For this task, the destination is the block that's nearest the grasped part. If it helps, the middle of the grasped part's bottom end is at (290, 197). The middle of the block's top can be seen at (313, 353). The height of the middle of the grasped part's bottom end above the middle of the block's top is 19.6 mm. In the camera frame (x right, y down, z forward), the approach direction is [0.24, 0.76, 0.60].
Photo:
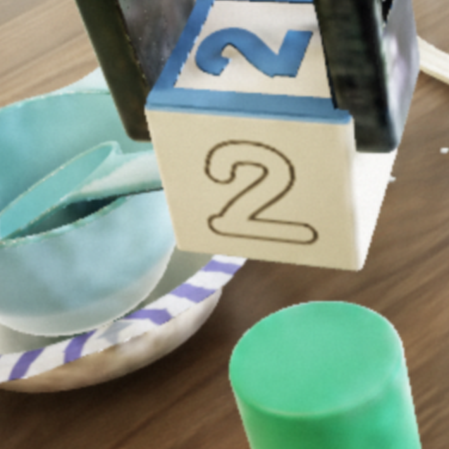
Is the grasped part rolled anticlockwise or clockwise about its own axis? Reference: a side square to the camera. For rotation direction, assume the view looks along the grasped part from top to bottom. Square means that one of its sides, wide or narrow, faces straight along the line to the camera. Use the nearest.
clockwise

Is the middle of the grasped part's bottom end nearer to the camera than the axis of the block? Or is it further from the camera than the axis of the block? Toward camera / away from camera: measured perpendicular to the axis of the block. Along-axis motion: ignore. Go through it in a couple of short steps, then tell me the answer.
Bottom at (290, 197), block at (313, 353)
Gap along the axis ≈ 19.6 mm
Pushed straight on, it lands at (311, 287)
Its miss has a component of 64.3 px further from the camera
Scale that way ≈ 3.75 px/mm
Offset = 64.3 / 3.75 = 17.1 mm
So: further

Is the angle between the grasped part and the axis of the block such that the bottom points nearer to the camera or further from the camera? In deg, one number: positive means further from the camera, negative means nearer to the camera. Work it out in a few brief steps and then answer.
If it were straight, the grasped part would be seen about 56° from end-on
It's seen about 47° from end-on
Its top leans 56 - 47 = 9° nearer to the camera, so its bottom points further from the camera
So: 9

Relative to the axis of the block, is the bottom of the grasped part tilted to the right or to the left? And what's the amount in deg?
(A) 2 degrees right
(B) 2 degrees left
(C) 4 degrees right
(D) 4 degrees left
D

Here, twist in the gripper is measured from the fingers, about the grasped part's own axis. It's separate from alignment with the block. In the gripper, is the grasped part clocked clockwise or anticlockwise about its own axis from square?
anticlockwise

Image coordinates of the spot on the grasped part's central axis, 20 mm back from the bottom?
(277, 103)

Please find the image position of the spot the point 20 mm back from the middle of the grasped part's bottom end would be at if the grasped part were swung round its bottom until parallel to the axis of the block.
(267, 93)

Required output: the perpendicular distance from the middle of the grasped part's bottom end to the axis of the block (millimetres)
17.3
